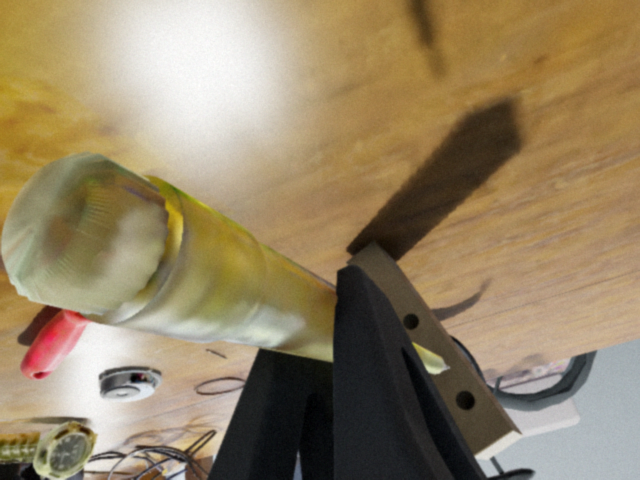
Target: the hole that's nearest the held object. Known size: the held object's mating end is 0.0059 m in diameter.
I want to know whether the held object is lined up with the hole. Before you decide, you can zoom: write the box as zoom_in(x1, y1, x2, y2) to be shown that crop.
zoom_in(400, 330, 500, 430)
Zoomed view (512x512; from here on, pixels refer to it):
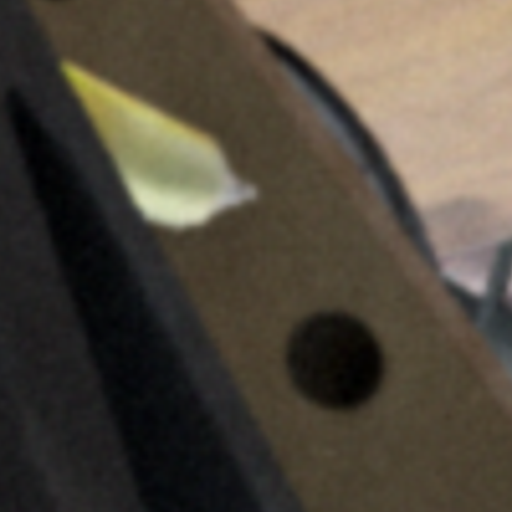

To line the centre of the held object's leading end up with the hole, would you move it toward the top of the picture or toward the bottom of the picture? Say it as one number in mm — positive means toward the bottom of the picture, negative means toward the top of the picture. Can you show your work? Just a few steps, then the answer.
Leading end at (236, 197), hole at (333, 359)
Gap along the axis ≈ 33.2 mm
Pushed straight in, it lands at (345, 274)
Its miss has a component of 84.5 px toward the top of the picture
Scale that way ≈ 13.75 px/mm
Offset = 84.5 / 13.75 = 6.1 mm
So: 6.1

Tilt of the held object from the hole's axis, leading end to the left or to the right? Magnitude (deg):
left, 1°

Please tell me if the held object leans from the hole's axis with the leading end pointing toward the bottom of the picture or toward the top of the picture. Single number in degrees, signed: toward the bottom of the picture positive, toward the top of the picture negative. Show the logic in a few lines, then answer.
Leading end at (236, 197)
30 mm back along its center line: (116, 152)
If it were straight, that would be at (101, 103)
The difference has a component of 50.1 px toward the bottom of the picture
At about 18.14 px/mm, that's 50.1 / 18.14 = 2.8 mm
Its rear end leans asin(2.8 / 30) = 5° that way, so its leading end points toward the top of the picture
So: -5

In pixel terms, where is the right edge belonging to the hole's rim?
(382, 356)

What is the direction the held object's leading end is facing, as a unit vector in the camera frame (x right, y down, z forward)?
[0.45, 0.31, 0.84]

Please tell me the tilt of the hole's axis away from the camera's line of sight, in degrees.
13°

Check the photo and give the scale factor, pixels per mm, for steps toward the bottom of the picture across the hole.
13.9
